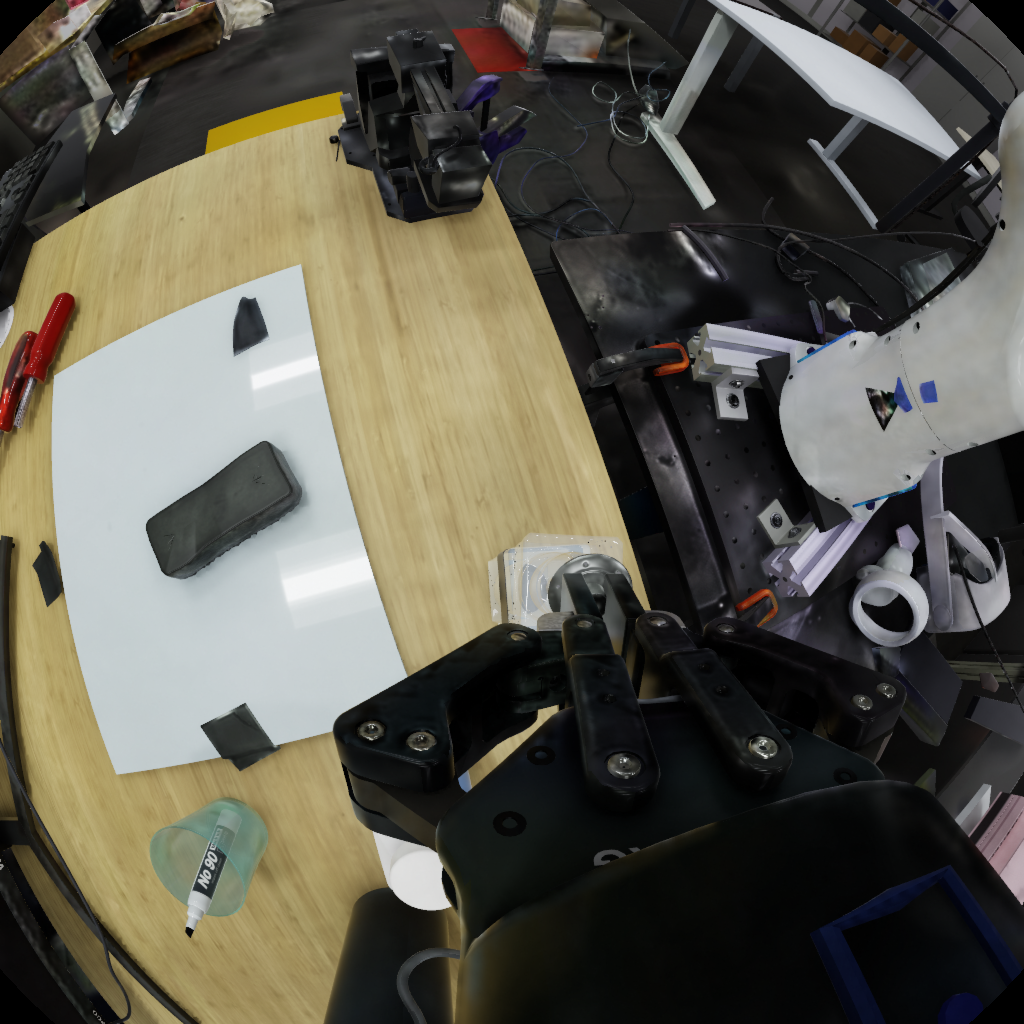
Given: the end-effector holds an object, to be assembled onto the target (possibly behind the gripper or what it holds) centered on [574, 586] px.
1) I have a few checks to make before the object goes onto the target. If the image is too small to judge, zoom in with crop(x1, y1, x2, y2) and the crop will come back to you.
crop(430, 530, 660, 760)
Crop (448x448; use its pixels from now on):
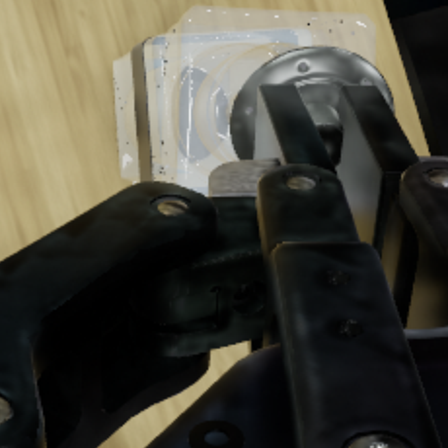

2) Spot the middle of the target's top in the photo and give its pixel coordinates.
[282, 110]

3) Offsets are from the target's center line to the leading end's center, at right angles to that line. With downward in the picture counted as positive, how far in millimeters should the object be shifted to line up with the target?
-2.5 mm

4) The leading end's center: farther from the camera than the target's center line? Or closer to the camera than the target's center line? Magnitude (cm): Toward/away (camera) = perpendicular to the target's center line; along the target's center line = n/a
closer, 0.37 cm

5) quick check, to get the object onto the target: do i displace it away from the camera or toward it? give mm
away from the camera, 3.7 mm

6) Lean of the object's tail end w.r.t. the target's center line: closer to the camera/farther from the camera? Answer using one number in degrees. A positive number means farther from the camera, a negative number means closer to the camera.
-8

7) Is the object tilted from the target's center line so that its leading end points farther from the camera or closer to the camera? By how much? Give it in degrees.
farther, 8 degrees

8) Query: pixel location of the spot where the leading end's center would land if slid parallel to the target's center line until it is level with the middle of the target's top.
[266, 122]

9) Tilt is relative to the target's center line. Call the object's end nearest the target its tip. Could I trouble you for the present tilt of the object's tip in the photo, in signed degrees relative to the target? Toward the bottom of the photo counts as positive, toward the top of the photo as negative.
-29°

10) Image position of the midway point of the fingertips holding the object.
[314, 132]

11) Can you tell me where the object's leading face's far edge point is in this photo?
[393, 123]

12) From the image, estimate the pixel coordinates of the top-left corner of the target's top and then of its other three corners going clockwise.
[184, 4], [377, 13], [374, 210], [177, 211]

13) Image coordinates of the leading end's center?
[312, 121]

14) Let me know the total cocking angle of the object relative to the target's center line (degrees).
30 degrees
